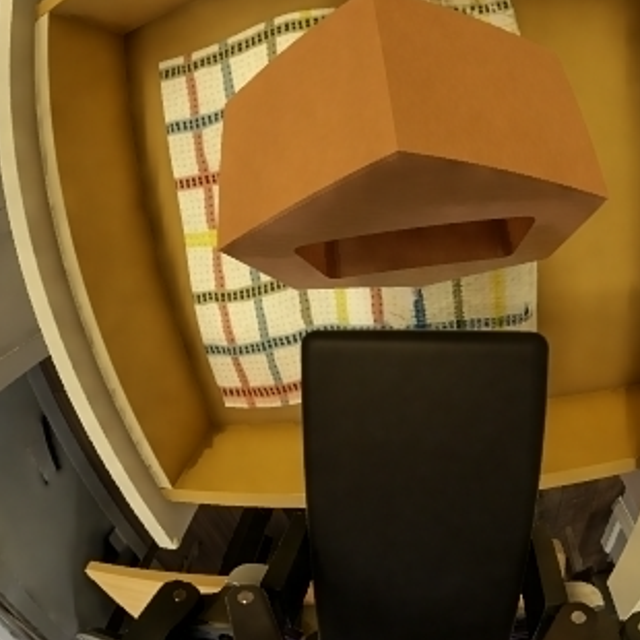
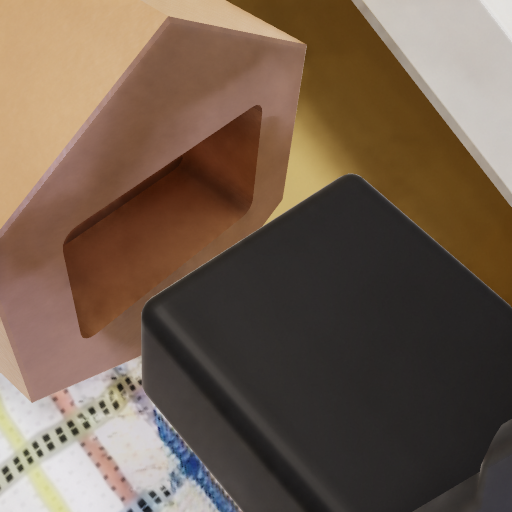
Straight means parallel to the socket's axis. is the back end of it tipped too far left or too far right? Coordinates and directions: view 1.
left
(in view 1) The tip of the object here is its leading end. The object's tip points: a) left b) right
b
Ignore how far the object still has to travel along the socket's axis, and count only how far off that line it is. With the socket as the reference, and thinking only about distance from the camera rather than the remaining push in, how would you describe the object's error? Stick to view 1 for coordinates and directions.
Further from the camera than the target
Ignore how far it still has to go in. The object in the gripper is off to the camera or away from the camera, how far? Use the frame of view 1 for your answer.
Away from the camera, 0.7 mm.
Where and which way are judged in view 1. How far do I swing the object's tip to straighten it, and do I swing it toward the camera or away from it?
5°, away from the camera
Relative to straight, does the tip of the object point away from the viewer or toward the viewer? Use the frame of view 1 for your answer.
toward
